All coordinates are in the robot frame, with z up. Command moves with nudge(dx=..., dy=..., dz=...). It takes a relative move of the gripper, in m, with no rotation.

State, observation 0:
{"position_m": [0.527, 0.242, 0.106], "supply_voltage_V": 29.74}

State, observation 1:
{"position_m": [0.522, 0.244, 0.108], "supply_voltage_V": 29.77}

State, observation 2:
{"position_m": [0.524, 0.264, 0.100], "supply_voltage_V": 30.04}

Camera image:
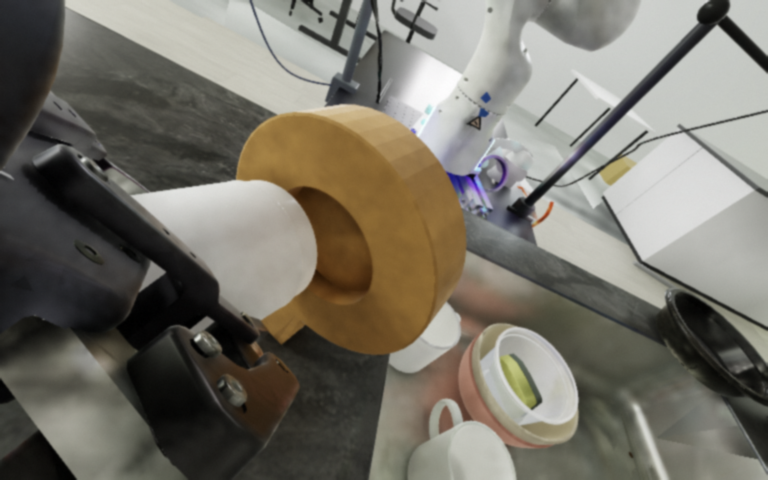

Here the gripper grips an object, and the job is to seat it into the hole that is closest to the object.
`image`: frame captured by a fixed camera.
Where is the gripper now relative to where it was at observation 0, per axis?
[-0.003, 0.022, -0.006]

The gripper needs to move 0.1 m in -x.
nudge(dx=-0.100, dy=0.000, dz=0.000)

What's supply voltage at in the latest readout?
30.04 V
